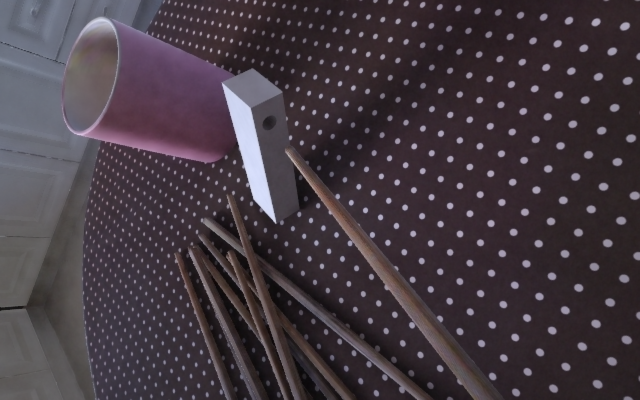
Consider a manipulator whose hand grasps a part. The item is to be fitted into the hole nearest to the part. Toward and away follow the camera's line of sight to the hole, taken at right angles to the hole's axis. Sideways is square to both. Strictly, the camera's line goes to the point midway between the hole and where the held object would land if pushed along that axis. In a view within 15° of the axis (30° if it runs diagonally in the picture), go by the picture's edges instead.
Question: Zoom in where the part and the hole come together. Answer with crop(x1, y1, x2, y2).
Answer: crop(240, 90, 340, 190)
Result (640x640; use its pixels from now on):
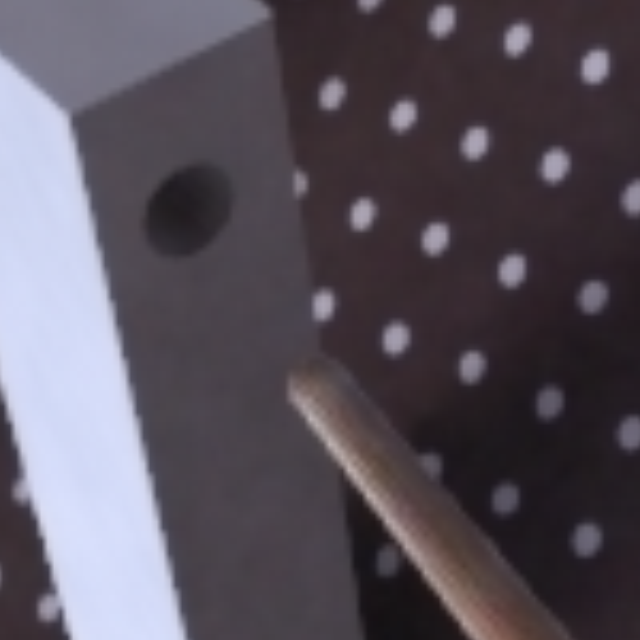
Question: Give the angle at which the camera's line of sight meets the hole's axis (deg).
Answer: 45.8
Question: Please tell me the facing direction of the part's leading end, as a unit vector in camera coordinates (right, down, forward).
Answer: [-0.49, -0.63, 0.60]
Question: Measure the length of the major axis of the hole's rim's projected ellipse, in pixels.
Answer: 107
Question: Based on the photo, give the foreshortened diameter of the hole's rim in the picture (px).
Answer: 76
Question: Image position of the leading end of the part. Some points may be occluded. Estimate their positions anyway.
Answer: (313, 378)
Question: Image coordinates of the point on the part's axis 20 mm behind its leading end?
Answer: (427, 520)
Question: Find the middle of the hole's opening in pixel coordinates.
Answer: (189, 211)
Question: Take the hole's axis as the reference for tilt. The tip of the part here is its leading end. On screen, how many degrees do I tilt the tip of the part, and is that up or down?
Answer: 6.4°, down
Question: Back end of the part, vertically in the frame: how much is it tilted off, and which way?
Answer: 6.4°, down
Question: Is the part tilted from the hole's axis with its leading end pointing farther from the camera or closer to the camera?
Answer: Farther
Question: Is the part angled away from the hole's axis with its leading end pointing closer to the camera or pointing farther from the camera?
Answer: Farther
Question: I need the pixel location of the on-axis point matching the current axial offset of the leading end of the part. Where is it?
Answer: (335, 340)
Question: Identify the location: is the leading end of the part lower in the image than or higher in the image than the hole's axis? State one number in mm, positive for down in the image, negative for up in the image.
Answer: 4
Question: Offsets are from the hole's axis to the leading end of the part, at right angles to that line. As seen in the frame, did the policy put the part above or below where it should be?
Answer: Below
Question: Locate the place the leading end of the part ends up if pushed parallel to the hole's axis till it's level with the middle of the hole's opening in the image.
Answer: (168, 248)
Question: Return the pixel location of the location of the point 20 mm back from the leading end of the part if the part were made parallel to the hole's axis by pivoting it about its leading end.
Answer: (458, 510)
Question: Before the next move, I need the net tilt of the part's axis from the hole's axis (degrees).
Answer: 8.5
